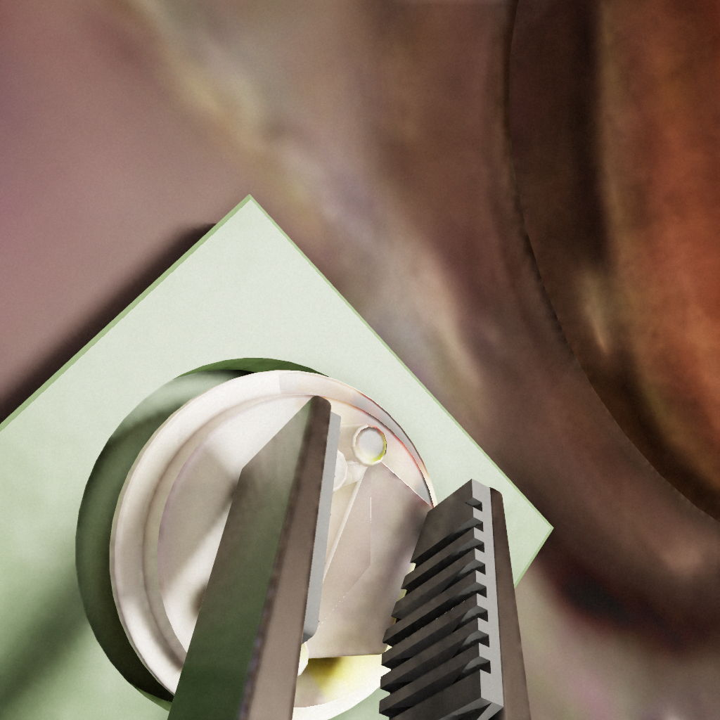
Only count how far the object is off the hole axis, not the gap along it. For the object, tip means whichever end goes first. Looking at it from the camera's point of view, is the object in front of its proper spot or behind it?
behind

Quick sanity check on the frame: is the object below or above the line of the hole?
Below

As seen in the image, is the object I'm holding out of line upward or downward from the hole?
downward

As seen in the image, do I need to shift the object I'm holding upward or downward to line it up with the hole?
upward
